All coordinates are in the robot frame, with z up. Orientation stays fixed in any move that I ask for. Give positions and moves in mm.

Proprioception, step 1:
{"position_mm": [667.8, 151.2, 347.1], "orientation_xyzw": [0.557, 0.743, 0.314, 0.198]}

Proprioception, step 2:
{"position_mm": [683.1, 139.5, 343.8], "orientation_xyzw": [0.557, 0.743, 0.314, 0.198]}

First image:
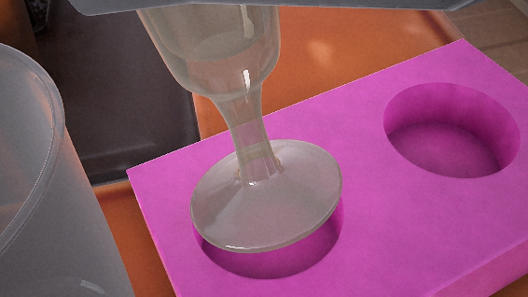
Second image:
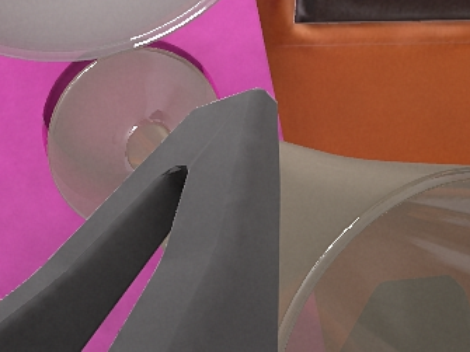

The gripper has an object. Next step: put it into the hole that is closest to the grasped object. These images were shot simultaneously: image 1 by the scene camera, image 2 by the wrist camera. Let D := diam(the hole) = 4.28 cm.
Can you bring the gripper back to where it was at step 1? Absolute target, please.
[667.8, 151.2, 347.1]
